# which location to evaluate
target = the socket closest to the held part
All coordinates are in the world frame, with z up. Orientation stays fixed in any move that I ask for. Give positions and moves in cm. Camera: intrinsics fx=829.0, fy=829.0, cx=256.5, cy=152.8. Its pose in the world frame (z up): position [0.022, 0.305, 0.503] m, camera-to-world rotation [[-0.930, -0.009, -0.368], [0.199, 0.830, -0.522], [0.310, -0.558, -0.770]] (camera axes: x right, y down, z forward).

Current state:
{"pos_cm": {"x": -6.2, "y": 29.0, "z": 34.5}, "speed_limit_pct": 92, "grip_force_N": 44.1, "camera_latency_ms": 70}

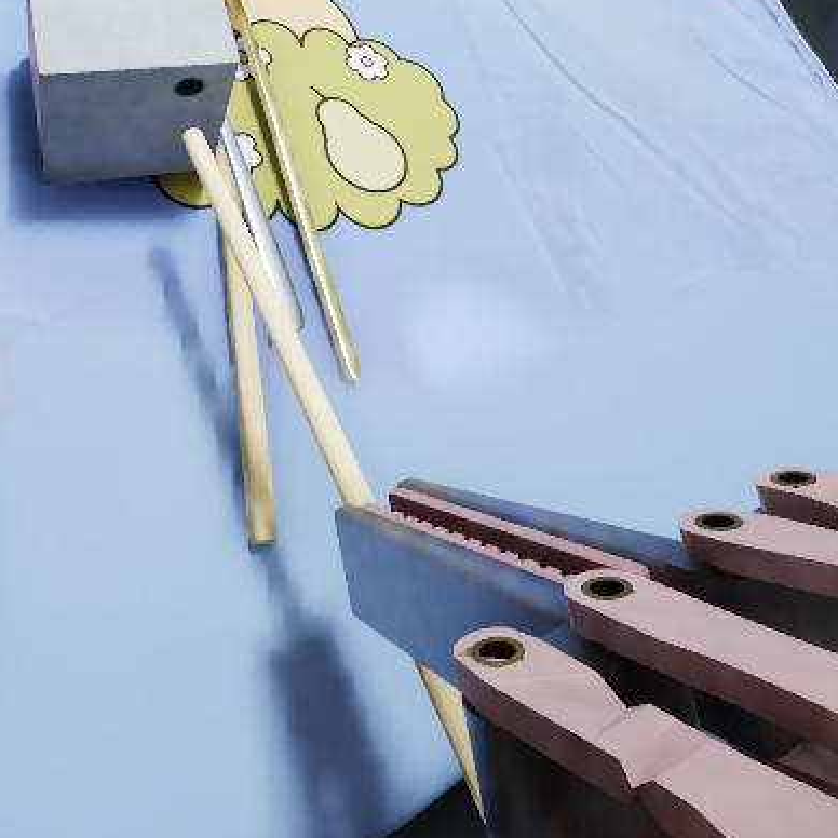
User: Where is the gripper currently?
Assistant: {"x": -6.2, "y": 29.0, "z": 34.5}

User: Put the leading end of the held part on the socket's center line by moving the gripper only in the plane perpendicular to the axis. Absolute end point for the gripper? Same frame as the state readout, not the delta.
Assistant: {"x": -6.2, "y": 29.0, "z": 35.1}

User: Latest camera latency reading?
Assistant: 70 ms
